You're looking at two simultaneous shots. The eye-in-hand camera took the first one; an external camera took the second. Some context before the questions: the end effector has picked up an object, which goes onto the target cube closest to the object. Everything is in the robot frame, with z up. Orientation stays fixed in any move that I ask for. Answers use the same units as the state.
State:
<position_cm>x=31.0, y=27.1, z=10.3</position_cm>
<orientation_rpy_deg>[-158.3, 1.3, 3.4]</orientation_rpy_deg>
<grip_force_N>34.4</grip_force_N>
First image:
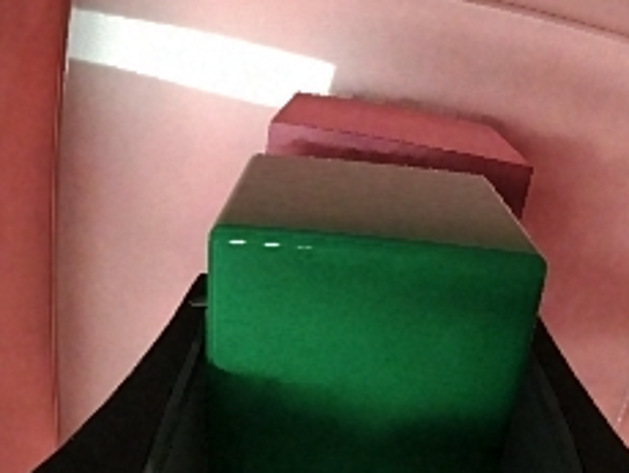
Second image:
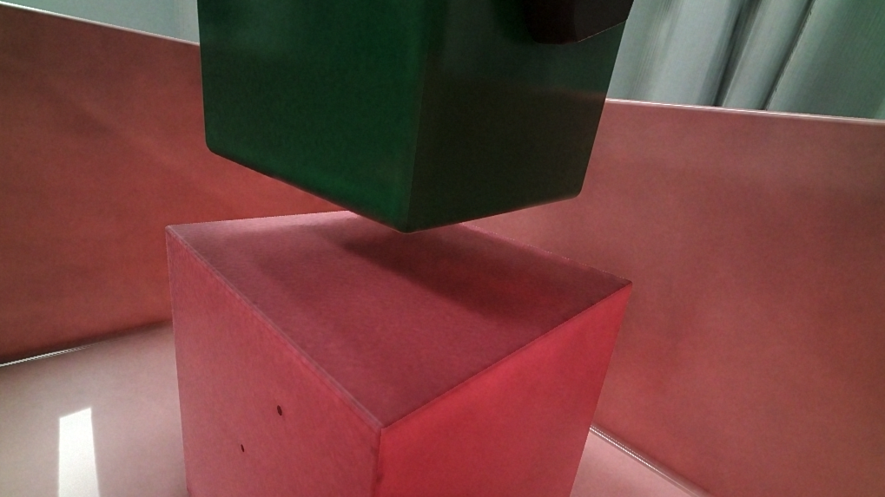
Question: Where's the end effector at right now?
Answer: x=31.0, y=27.1, z=10.3
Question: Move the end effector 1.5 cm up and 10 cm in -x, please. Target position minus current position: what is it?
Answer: x=-10.0, y=0.0, z=1.5
